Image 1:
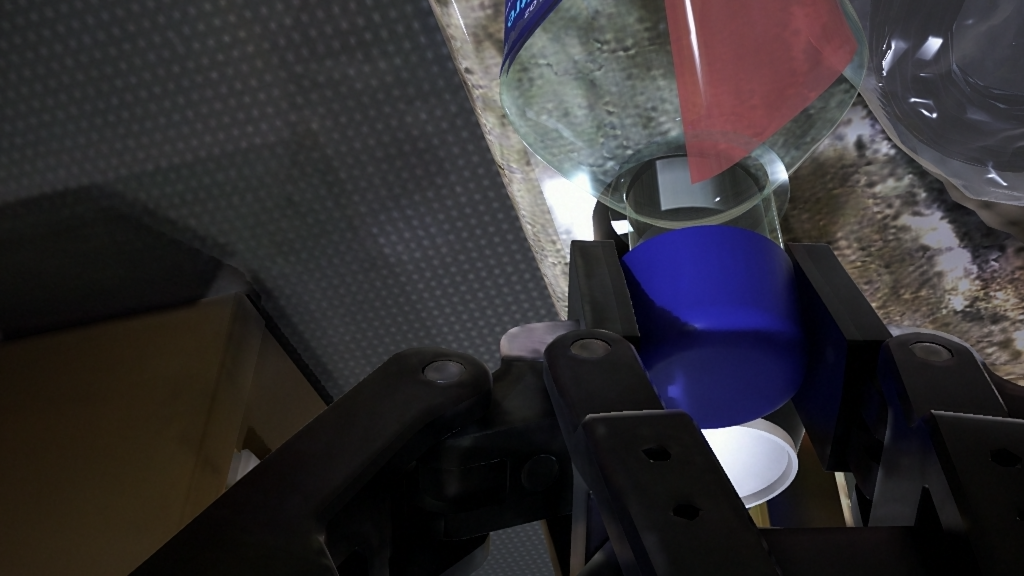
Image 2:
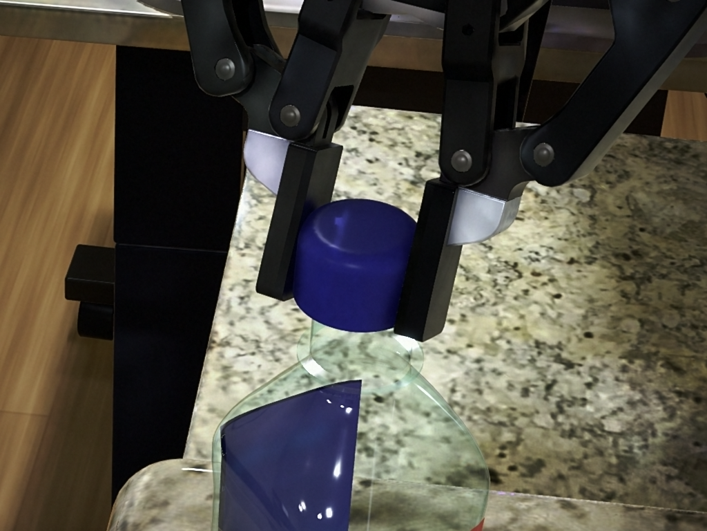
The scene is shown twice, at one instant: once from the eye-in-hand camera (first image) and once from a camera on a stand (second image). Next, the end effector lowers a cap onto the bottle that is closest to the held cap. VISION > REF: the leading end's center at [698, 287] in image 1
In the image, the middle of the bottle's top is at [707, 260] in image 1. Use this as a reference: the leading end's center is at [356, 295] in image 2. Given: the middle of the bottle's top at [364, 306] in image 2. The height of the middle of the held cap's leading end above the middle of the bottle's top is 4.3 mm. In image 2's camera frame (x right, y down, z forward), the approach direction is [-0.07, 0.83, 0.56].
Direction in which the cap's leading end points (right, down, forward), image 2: [-0.08, 0.82, 0.57]
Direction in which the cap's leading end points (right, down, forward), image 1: [0.00, -0.77, 0.64]
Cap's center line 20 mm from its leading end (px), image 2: [363, 226]
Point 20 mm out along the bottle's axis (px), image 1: [721, 356]
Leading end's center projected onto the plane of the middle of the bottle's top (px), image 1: [695, 268]
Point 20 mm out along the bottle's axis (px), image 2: [370, 238]
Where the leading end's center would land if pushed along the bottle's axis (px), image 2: [355, 309]
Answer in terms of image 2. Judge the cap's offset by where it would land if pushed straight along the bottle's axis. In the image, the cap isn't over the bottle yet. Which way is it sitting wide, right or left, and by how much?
Left, 2 mm
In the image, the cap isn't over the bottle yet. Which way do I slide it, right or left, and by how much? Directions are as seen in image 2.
Right, 2 mm
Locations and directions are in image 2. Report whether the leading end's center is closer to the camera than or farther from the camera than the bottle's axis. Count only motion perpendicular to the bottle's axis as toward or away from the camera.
Closer
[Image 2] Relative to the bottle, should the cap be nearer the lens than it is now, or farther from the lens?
Farther
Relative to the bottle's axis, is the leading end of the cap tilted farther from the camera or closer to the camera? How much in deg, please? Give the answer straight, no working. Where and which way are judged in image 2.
Farther, 1°
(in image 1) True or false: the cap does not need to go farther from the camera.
True
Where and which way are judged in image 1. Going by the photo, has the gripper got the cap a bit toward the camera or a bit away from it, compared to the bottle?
A bit away from the camera, 2 mm.
